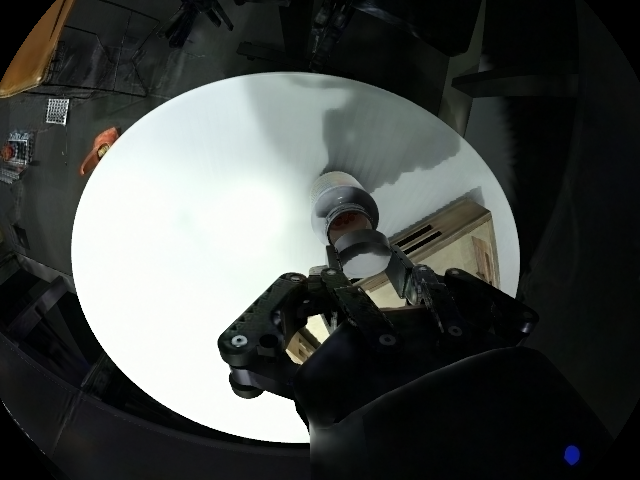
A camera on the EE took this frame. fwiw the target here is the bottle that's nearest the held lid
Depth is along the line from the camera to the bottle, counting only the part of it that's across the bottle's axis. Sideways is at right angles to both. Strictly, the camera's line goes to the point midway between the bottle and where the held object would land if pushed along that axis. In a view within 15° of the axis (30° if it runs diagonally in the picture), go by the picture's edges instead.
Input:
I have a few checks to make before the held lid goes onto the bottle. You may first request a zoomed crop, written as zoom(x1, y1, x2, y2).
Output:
zoom(300, 170, 410, 280)
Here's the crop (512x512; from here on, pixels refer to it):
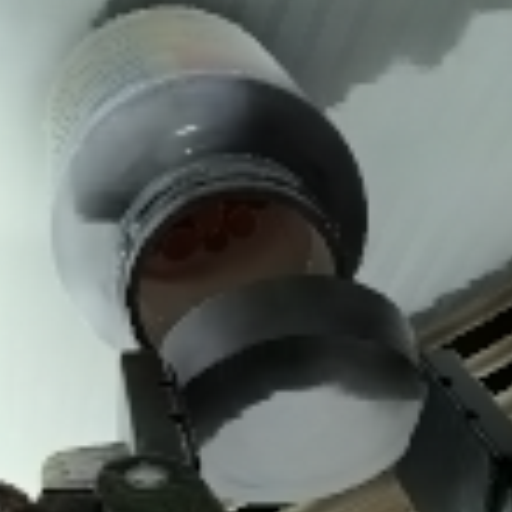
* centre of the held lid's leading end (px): (284,369)
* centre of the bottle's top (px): (238,294)
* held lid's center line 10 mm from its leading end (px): (295,421)
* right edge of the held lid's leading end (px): (412,331)
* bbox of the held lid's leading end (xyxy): [152, 273, 413, 450]
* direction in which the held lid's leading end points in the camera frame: [-0.04, -0.72, 0.69]
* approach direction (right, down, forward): [-0.06, -0.44, 0.90]
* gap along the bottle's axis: 9.6 mm
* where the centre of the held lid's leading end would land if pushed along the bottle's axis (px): (272,340)
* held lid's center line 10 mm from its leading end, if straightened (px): (299,402)
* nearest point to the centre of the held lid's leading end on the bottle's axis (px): (250,321)

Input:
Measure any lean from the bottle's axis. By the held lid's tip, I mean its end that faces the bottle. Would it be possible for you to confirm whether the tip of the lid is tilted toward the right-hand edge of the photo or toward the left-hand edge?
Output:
It is tilted toward the right-hand edge.

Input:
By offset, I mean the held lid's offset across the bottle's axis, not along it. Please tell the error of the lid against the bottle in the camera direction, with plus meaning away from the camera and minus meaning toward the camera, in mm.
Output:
+9.7 mm

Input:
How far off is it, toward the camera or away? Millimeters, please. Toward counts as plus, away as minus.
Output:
-9.7 mm

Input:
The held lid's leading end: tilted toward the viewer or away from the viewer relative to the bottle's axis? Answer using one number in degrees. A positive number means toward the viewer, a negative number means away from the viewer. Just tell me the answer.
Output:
+18

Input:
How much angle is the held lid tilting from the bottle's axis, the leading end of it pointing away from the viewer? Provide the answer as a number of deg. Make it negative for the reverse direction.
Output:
-18
